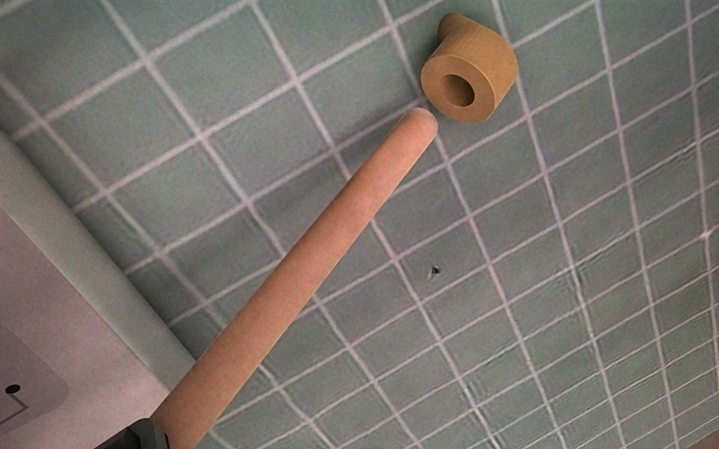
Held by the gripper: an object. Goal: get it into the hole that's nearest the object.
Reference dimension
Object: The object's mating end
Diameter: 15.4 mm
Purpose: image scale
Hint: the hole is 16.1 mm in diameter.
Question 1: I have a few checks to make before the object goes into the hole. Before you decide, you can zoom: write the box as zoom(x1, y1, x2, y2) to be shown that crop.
zoom(320, 50, 530, 260)
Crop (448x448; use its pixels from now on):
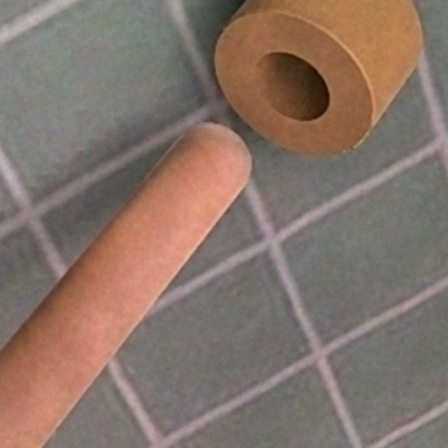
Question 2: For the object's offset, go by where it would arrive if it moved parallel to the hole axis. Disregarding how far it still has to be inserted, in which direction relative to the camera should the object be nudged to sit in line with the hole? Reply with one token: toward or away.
toward
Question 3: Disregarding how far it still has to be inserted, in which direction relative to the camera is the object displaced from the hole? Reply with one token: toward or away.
away
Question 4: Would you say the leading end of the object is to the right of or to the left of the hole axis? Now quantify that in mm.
3 mm left
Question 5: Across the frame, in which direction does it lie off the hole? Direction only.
left
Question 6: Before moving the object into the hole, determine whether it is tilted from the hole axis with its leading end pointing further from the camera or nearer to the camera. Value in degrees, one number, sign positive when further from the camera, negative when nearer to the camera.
5
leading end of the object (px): (223, 147)
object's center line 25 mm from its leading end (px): (158, 228)
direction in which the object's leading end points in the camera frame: [0.52, -0.67, 0.52]
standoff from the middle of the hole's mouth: 15 mm
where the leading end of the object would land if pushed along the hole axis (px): (261, 98)
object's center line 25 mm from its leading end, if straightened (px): (154, 235)
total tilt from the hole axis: 6°
